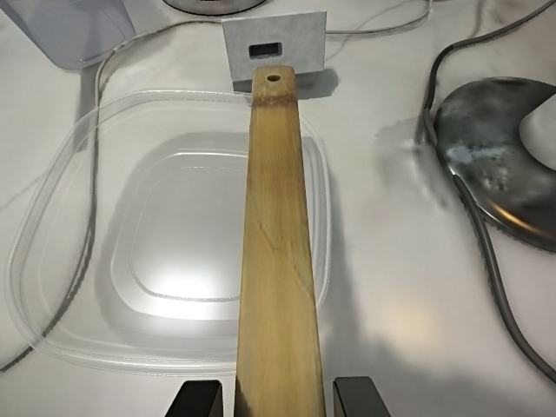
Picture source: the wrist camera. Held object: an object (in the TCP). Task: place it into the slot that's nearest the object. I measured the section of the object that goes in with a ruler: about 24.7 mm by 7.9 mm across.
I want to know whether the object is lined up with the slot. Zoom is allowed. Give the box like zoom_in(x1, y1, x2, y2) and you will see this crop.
zoom_in(210, 0, 360, 150)
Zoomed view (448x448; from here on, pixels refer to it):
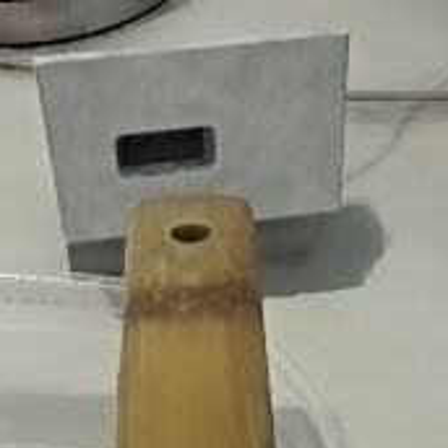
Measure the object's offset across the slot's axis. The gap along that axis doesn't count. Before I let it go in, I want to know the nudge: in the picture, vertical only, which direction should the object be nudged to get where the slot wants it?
Up
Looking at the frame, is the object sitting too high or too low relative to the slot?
Too low
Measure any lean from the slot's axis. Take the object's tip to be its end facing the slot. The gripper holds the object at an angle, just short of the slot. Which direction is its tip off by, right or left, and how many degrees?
Right, 9.4 degrees
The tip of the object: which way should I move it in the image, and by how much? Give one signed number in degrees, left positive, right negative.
9.4°
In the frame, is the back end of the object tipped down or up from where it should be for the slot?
down
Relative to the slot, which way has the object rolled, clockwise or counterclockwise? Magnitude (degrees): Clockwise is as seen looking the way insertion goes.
0.9° clockwise
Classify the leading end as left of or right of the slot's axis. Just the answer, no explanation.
Left
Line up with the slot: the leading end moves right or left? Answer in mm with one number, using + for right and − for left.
3.6
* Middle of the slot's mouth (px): (166, 152)
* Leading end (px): (190, 210)
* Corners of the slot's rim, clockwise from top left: (114, 135), (214, 125), (216, 168), (119, 179)
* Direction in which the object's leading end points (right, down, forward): [-0.02, -0.80, 0.60]
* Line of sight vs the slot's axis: 11.4°
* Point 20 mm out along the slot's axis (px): (178, 165)
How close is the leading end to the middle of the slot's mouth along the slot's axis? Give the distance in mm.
Can't tell exactly when looking along the axis: probably 51 to 75 mm. A look from the side would settle it.
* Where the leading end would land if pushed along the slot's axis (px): (153, 163)
